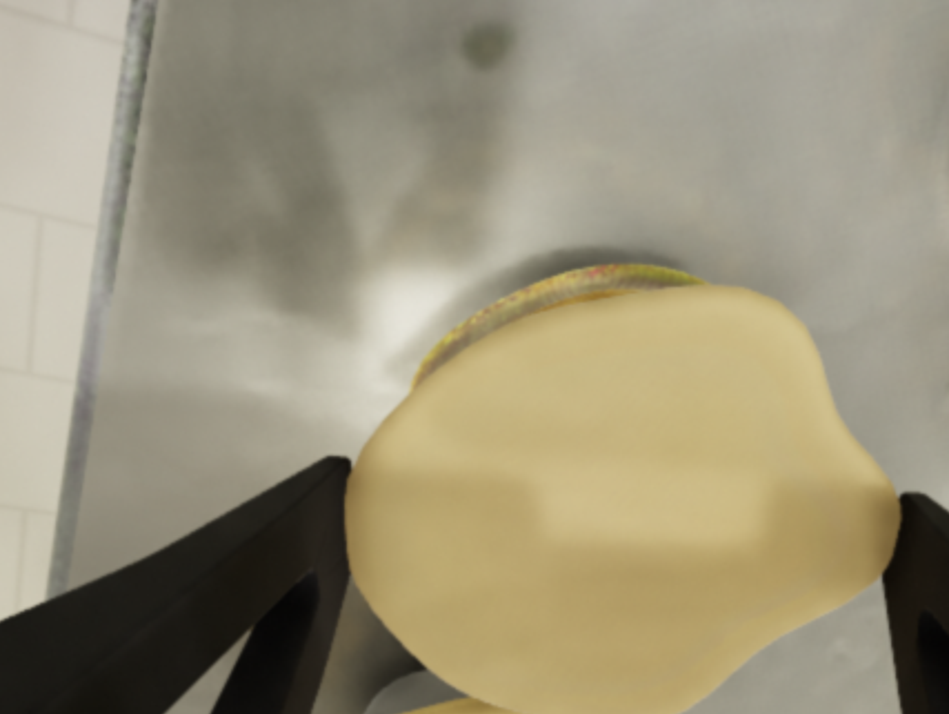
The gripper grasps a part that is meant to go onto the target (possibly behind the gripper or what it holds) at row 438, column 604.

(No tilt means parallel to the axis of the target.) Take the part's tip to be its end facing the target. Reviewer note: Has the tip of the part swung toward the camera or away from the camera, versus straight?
The tip has swung 3° away from the camera.
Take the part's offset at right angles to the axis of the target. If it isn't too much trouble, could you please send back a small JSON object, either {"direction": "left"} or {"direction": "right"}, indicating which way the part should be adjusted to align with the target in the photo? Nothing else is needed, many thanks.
{"direction": "left"}
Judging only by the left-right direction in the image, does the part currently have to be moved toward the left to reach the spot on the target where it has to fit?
Yes
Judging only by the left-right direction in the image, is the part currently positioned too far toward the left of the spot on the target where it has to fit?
No
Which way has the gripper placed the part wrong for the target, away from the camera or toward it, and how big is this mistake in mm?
Away from the camera, 2.7 mm.
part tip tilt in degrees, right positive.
11
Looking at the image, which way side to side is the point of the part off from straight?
Right
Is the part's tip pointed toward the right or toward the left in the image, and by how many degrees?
Toward the right, 11°
